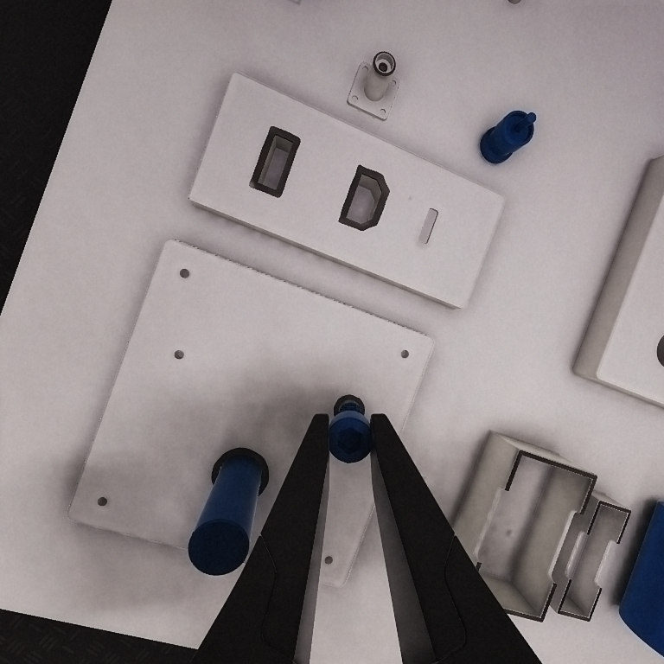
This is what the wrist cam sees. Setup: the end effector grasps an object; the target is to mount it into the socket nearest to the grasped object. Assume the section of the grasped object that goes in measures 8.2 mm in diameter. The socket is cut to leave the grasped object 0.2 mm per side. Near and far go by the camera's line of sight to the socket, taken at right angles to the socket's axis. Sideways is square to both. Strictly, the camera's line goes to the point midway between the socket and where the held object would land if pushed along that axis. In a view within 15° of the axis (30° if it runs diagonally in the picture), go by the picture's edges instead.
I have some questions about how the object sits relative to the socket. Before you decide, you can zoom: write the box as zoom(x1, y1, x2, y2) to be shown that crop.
zoom(290, 350, 390, 450)
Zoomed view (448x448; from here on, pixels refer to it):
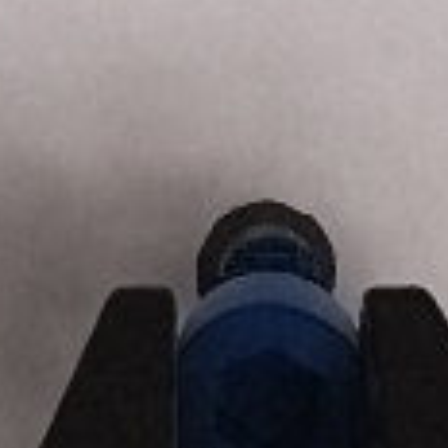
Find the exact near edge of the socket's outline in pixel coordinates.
[241, 231]
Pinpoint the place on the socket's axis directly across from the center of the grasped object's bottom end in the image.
[295, 319]
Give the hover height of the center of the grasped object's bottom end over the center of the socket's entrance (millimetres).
12.9
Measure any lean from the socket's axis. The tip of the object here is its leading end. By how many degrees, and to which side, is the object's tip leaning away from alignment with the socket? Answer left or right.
8.3 degrees, right
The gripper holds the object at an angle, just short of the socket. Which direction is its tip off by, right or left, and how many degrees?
Right, 8.3 degrees
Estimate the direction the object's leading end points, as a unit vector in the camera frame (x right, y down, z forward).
[0.06, -0.02, 1.00]
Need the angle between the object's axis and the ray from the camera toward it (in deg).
15.1
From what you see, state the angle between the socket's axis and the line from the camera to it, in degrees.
19.7
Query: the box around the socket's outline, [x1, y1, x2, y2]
[217, 224, 314, 320]
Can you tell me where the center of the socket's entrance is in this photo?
[266, 272]
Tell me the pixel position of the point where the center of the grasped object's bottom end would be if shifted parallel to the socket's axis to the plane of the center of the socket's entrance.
[245, 241]
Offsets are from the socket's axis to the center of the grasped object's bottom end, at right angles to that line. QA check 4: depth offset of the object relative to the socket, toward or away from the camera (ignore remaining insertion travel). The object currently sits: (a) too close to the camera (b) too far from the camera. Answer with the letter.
a
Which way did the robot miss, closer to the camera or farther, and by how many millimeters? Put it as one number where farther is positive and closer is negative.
-3.5 mm
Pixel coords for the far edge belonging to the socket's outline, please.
[291, 313]
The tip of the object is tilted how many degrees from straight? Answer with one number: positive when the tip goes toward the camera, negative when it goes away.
-7.6°
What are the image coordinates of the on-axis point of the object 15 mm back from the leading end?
[270, 342]
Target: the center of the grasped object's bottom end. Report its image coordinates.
[272, 285]
